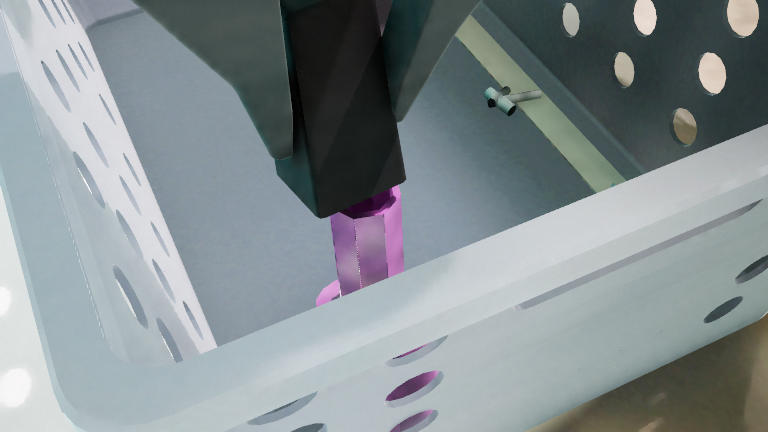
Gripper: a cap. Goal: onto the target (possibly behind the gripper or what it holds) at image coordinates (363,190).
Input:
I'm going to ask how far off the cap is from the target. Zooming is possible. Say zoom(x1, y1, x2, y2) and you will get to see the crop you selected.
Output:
zoom(140, 0, 490, 350)
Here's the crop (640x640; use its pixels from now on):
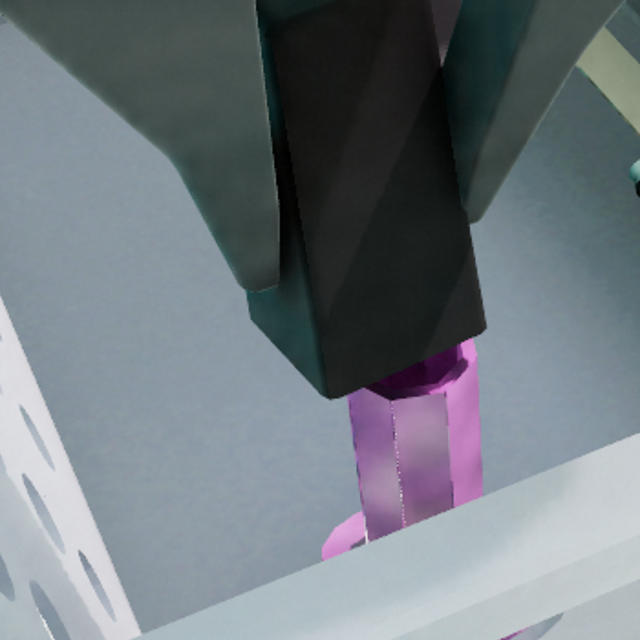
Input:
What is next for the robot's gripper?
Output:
Swing the cap's rear end 2.5° to the right and 9.2° nearer to the camera, pivoting on its lower end. Shift the cap 4 mm to the right and 2 mm nearer to the camera. Then guide it straight on.
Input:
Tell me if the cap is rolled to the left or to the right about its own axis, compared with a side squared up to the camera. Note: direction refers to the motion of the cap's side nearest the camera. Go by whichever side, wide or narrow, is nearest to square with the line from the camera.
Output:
Right
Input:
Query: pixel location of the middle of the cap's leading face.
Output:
(366, 320)
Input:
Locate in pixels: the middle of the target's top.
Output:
(407, 348)
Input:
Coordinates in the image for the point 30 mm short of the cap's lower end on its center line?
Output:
(324, 68)
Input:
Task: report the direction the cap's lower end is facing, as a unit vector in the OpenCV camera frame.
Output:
[0.10, 0.77, 0.63]
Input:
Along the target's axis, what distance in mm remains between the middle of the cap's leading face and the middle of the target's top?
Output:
3 mm
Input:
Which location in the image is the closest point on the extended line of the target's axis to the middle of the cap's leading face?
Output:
(406, 327)
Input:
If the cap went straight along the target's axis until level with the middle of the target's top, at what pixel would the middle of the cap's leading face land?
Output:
(368, 340)
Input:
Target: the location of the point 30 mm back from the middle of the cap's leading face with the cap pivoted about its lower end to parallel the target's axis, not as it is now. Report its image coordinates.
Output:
(340, 94)
